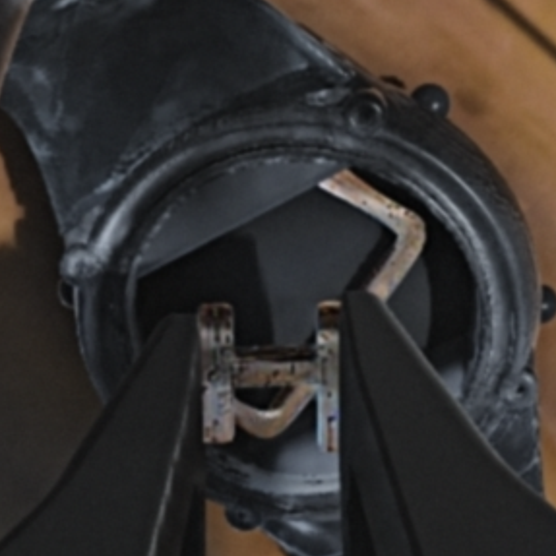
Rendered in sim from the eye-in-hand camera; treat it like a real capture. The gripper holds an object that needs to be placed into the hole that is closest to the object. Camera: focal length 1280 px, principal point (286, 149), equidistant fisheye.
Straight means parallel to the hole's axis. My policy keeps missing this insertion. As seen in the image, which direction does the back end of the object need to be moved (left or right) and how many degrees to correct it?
Left, 5 degrees
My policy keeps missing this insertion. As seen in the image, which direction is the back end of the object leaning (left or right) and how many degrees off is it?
Right, 5 degrees
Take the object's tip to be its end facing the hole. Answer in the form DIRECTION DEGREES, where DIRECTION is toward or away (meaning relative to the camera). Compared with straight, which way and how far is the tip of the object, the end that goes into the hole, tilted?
away 5
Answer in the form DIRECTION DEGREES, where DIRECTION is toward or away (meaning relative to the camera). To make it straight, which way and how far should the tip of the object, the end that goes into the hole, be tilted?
toward 5
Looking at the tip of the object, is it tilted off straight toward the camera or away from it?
Away
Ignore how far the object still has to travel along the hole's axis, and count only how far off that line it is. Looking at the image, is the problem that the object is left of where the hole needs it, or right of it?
It's left of it.
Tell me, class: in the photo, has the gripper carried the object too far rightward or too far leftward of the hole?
It has carried it too far leftward.
